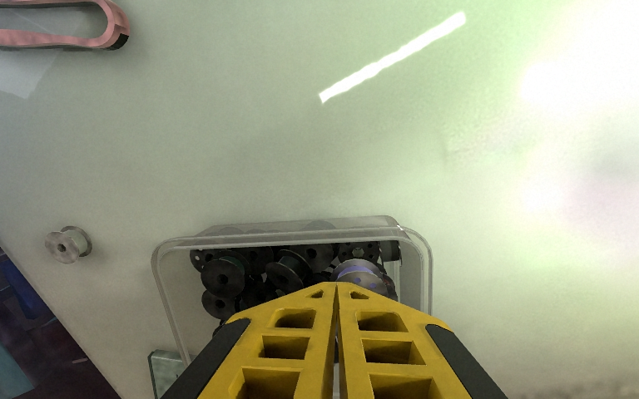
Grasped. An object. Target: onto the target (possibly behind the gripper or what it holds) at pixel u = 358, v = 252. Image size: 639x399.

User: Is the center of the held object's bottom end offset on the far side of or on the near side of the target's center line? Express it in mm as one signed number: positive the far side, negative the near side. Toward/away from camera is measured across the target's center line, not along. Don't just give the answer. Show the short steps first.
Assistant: Leading end at (356, 282), target at (358, 252)
Gap along the axis ≈ 28.7 mm
Pushed straight on, it lands at (355, 247)
Its miss has a component of 4.8 px to the near side
Scale that way ≈ 1.82 px/mm
Offset = 4.8 / 1.82 = 2.6 mm
Answer: -2.6
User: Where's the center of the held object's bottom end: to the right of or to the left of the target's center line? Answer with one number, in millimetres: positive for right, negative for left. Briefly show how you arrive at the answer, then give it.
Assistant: Leading end at (356, 282), target at (358, 252)
Gap along the axis ≈ 28.7 mm
Pushed straight on, it lands at (355, 247)
Its miss has a component of 2.6 px left
Scale that way ≈ 2.05 px/mm
Offset = 2.6 / 2.05 = 1.3 mm
Answer: -1.3
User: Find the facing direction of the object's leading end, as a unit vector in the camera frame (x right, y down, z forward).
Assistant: [0.04, -0.29, 0.96]
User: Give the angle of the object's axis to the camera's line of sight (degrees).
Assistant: 34°
